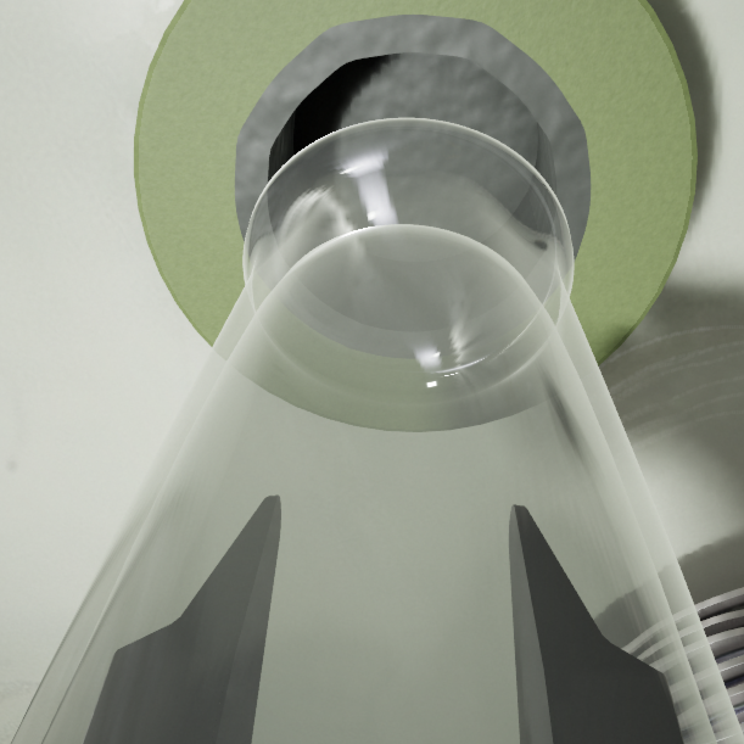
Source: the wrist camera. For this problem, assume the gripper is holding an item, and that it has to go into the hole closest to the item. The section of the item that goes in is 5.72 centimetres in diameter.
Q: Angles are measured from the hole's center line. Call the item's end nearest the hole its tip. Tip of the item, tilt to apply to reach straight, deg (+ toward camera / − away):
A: -11.8°
